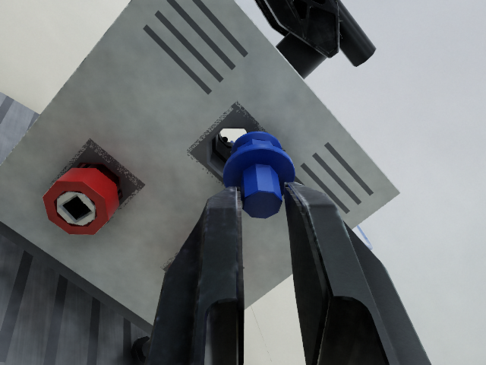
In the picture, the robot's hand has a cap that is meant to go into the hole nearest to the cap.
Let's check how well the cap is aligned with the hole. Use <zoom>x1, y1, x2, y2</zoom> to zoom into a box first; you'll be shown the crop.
<zoom>160, 70, 330, 240</zoom>
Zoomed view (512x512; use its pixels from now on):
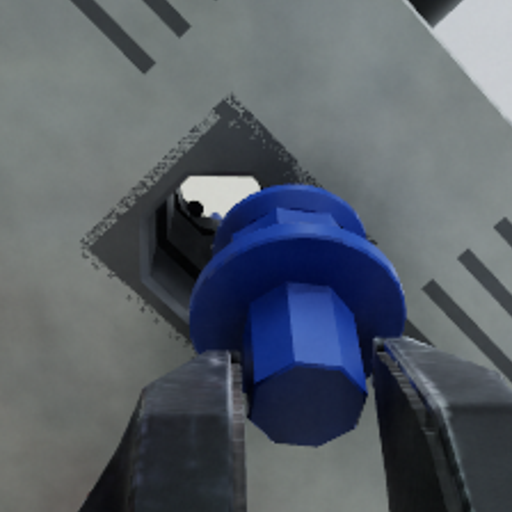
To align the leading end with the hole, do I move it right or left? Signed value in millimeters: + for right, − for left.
-8.4
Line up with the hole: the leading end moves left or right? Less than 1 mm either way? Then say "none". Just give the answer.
left
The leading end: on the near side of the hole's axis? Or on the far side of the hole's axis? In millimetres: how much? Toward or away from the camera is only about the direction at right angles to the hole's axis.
4.0 mm to the near side
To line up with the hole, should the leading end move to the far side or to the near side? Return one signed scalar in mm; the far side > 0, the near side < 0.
4.0
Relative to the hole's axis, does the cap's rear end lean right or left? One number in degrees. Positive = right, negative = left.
1
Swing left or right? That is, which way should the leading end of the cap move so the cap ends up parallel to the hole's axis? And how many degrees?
1° right
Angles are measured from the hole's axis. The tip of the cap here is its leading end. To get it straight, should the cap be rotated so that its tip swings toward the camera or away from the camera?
Away from the camera
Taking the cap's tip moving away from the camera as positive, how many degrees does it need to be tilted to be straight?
17°
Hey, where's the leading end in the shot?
[288, 241]
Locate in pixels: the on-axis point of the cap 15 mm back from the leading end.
[297, 322]
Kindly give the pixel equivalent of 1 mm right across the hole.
7.8
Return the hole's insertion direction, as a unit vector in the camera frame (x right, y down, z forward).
[-0.01, -0.40, 0.92]
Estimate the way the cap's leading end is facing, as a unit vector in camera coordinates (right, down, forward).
[-0.04, -0.65, 0.76]
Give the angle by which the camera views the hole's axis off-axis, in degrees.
19
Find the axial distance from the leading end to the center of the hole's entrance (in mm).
10.4
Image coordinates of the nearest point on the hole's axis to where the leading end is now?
[219, 276]
